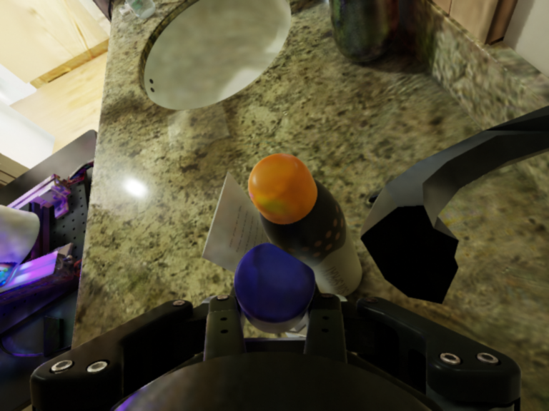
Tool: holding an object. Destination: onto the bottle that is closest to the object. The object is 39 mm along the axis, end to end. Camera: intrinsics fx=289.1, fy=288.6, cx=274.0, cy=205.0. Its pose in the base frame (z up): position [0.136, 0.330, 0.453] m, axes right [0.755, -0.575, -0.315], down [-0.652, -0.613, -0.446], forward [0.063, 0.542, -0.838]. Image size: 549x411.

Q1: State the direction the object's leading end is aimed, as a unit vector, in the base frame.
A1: [-0.26, 0.18, -0.95]

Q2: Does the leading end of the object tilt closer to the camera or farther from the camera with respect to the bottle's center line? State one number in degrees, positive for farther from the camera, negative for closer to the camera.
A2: 15.9

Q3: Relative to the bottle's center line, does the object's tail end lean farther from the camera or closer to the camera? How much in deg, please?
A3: closer, 15.9°

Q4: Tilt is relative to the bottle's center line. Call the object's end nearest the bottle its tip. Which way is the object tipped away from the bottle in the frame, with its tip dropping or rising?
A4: dropping

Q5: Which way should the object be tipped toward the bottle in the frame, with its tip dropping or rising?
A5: rising

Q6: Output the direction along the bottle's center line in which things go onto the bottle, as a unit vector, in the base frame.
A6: [0.00, 0.00, -1.00]

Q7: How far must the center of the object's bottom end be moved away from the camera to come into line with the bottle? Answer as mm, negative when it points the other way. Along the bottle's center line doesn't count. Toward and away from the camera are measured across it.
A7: -1.9

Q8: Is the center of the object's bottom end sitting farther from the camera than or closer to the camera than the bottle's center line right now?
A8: farther

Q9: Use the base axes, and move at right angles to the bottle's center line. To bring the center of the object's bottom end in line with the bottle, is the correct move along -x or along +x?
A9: -x
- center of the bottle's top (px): (292, 313)
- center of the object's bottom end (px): (274, 297)
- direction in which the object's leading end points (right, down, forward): [0.00, 0.48, 0.88]
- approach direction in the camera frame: [0.32, 0.45, 0.84]
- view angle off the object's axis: 11.1°
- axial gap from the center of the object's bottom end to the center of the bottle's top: 34.3 mm
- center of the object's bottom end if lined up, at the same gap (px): (275, 304)
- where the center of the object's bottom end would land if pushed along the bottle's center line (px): (292, 307)
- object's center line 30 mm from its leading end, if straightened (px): (253, 285)
